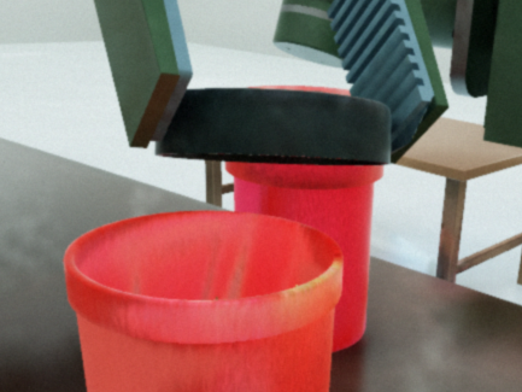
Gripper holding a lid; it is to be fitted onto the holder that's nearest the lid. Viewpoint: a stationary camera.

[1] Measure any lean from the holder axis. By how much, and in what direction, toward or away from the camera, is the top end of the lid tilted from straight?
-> 15° away from the camera
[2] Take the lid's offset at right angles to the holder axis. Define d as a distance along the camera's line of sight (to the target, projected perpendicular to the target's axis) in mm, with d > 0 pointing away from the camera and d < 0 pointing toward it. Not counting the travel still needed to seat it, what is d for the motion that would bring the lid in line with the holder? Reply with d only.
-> -36.4
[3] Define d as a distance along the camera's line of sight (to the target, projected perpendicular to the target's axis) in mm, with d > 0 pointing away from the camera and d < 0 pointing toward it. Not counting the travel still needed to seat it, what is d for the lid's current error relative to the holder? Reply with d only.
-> 36.4
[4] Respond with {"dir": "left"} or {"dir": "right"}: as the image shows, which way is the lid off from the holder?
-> {"dir": "right"}
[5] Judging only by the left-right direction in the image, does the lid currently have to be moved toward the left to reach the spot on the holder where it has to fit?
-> Yes
